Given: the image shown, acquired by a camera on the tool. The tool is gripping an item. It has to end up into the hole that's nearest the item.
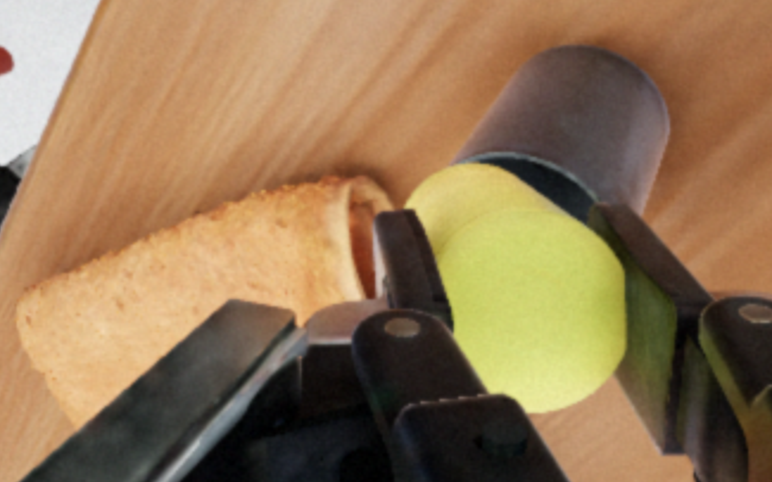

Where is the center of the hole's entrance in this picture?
[518, 241]
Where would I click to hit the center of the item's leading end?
[472, 235]
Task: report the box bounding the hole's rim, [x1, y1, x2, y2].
[428, 156, 616, 320]
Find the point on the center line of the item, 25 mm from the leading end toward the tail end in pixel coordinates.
[492, 262]
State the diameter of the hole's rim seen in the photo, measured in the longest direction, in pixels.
198
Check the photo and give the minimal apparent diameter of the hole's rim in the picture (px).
152
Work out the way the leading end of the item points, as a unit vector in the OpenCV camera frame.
[0.07, -0.03, 1.00]
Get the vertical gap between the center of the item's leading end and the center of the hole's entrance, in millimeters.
19
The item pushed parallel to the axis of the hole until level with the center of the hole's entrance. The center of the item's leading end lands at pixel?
[499, 190]
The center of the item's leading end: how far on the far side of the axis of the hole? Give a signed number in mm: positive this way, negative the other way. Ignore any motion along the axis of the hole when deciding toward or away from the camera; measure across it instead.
-9
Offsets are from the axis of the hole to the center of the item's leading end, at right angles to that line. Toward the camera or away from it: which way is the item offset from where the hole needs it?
Toward
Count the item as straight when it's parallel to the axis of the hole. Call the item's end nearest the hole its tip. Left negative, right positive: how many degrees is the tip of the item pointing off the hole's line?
-12.9°
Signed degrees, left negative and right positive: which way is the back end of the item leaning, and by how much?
+12.9°
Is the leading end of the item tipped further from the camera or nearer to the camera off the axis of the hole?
Further
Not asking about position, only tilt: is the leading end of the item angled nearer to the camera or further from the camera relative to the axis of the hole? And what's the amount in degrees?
32.4° further
